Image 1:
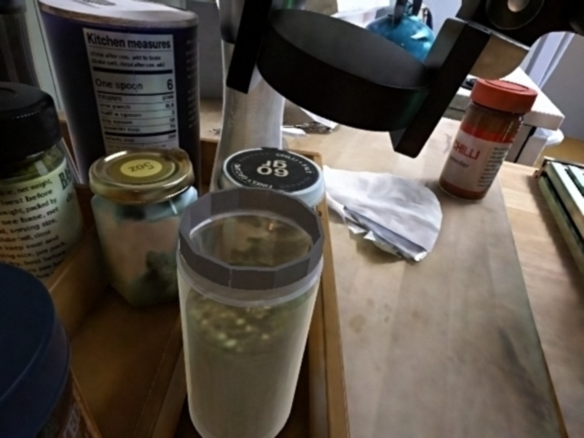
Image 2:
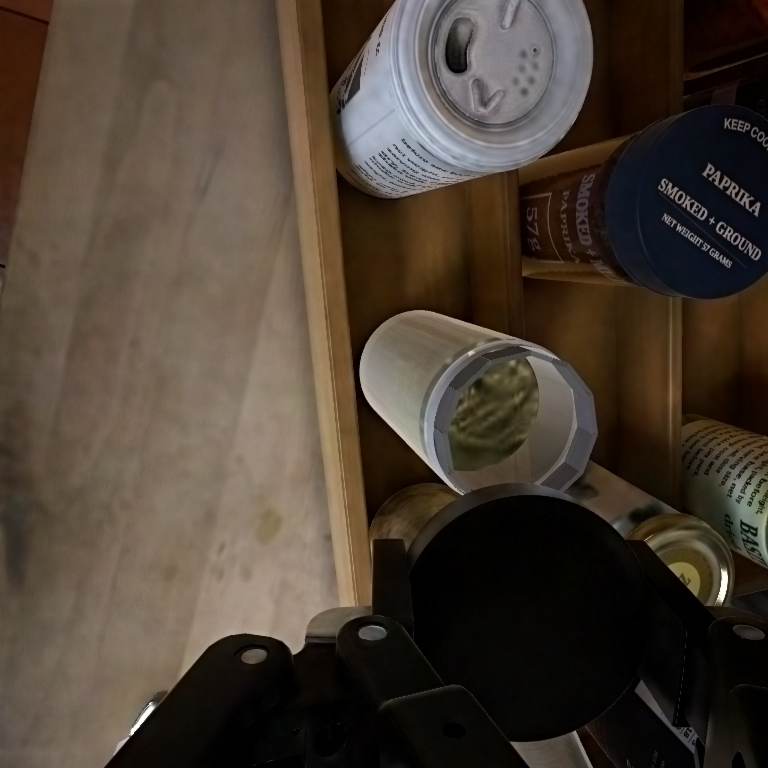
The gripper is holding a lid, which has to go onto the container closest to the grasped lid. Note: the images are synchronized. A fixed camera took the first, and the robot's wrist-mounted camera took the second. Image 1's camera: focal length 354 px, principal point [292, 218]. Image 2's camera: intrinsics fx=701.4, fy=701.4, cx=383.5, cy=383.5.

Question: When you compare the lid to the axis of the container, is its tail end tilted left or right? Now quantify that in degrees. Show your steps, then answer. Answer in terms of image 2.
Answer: Leading end at [512, 598]
10 mm back along its center line: [524, 616]
If it were straight, that would be at [532, 622]
The difference has a component of 8.7 px left
At about 4.64 px/mm, that's 8.7 / 4.64 = 1.9 mm
Its tail end leans asin(1.9 / 10) = 11° that way, so its leading end points right
=> Left, 11°

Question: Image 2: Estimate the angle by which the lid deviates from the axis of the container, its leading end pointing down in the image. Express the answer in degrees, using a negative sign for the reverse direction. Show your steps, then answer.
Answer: Leading end at [512, 598]
10 mm back along its center line: [524, 616]
If it were straight, that would be at [532, 622]
The difference has a component of 5.9 px up in the image
At about 4.54 px/mm, that's 5.9 / 4.54 = 1.3 mm
Its tail end leans asin(1.3 / 10) = 7° that way, so its leading end points down in the image
=> 7

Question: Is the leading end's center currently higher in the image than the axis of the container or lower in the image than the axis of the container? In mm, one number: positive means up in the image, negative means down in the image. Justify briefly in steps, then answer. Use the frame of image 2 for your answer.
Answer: Leading end at [512, 598], container at [522, 433]
Gap along the axis ≈ 37.8 mm
Pushed straight on, it lands at [455, 529]
Its miss has a component of 91.2 px down in the image
Scale that way ≈ 3.58 px/mm
Offset = 91.2 / 3.58 = 25.5 mm
=> -25.5
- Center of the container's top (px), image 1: [254, 222]
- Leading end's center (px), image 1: [336, 85]
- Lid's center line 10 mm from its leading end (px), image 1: [349, 53]
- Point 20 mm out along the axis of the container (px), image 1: [258, 163]
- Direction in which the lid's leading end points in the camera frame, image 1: [-0.29, 0.69, 0.66]
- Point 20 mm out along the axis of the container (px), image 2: [556, 455]
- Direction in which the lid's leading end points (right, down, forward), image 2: [-0.04, -0.07, 1.00]
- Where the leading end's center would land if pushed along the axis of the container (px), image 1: [316, 191]
